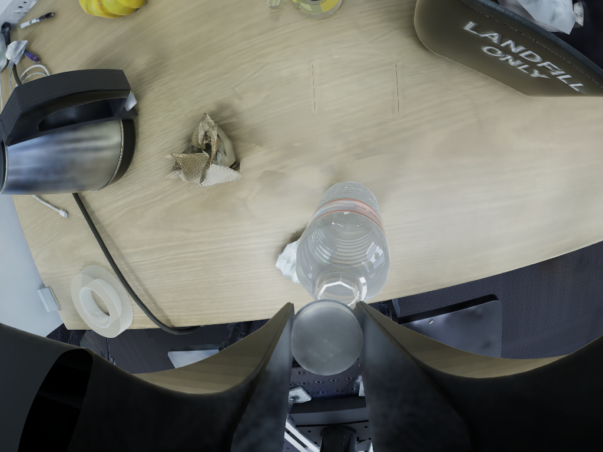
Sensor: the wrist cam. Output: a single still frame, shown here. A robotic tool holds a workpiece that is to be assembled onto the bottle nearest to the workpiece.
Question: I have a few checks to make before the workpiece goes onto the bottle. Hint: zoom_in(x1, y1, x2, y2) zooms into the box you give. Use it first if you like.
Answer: zoom_in(240, 210, 440, 410)
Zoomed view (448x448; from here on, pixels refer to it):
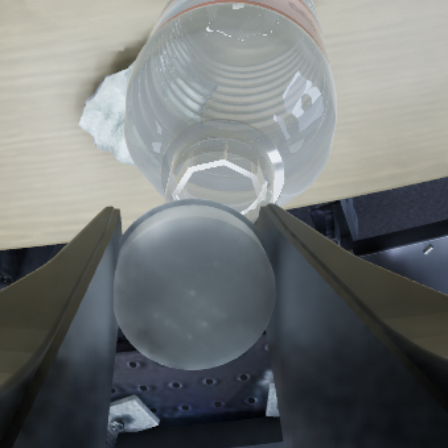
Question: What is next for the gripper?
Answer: Tilt the workpiece's tail end 6° left and 23° away from the camera, pivoting on its leading end. Shift the workpiece 3.0 mm right and 7.4 mm away from the camera. Then push it straight on.
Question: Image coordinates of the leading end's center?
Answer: (191, 277)
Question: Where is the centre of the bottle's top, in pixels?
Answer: (218, 200)
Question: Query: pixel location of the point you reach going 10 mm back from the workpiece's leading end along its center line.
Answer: (194, 293)
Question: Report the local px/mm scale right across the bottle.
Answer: 4.3
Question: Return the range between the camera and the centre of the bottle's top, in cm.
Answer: 15.9 cm
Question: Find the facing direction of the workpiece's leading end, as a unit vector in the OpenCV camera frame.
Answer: [0.03, 0.07, 1.00]
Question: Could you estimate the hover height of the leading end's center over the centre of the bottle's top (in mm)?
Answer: 39.3 mm
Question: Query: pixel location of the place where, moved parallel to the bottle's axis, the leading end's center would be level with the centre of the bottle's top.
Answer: (210, 171)
